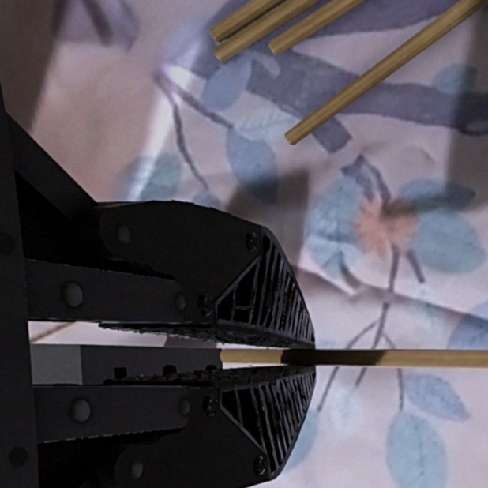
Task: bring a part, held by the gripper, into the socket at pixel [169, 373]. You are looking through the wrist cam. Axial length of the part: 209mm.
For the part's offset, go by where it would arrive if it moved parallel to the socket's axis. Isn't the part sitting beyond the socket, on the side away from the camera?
No

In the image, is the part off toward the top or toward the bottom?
Top

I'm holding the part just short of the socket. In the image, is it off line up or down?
up

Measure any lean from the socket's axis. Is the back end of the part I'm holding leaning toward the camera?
No.

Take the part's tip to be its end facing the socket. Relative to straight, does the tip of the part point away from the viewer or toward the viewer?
toward
